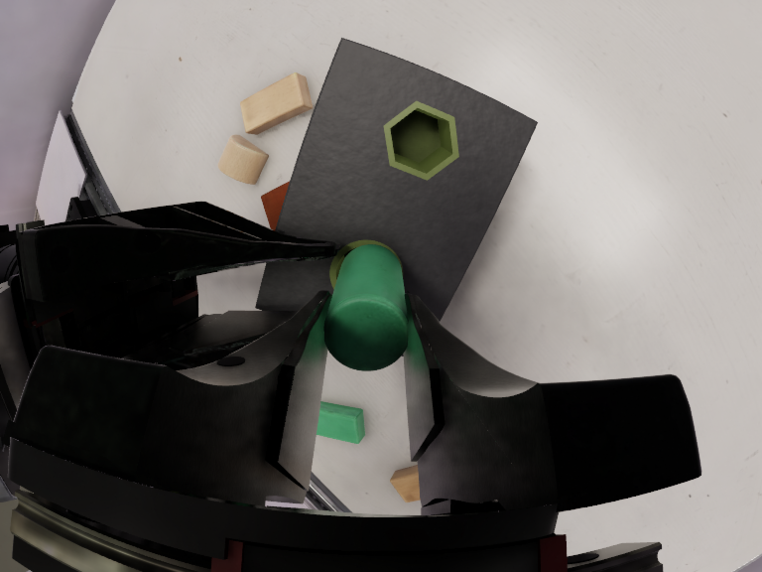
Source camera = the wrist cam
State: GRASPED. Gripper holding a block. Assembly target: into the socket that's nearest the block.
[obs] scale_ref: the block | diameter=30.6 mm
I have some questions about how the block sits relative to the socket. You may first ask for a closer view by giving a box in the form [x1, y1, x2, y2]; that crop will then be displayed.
[280, 160, 490, 370]
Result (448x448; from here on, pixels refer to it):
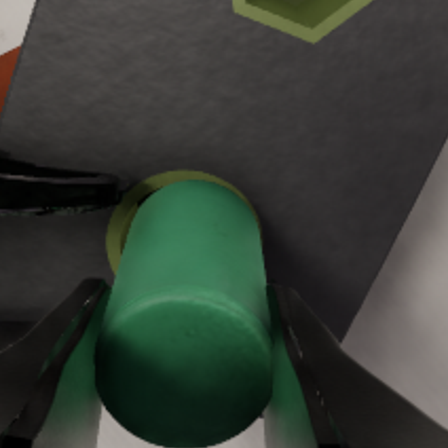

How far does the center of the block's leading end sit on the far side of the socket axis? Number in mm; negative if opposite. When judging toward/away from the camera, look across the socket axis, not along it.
-4

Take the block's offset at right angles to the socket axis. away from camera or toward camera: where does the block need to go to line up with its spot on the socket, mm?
away from camera, 4 mm

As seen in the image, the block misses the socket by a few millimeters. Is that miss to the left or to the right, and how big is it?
To the right, 2 mm

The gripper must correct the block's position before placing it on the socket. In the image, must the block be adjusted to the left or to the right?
To the left

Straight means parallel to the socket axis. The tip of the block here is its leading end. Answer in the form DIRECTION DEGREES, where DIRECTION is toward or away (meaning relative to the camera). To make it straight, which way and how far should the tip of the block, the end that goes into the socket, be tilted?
toward 4

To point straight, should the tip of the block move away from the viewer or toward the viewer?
toward

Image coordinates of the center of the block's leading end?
(194, 241)

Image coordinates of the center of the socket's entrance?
(184, 245)

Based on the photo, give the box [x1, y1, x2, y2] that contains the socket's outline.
[119, 183, 248, 302]

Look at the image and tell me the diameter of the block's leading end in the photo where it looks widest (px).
130 px

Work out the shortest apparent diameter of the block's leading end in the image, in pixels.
122 px

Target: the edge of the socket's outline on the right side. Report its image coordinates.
(249, 250)

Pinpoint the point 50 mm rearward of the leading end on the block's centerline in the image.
(186, 342)

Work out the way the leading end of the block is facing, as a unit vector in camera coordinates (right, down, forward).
[0.00, -0.38, 0.92]

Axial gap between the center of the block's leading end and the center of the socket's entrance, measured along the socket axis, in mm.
5 mm

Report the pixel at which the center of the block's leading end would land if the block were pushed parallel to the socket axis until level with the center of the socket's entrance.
(194, 231)

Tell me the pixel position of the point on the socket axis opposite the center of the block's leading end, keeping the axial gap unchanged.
(183, 255)
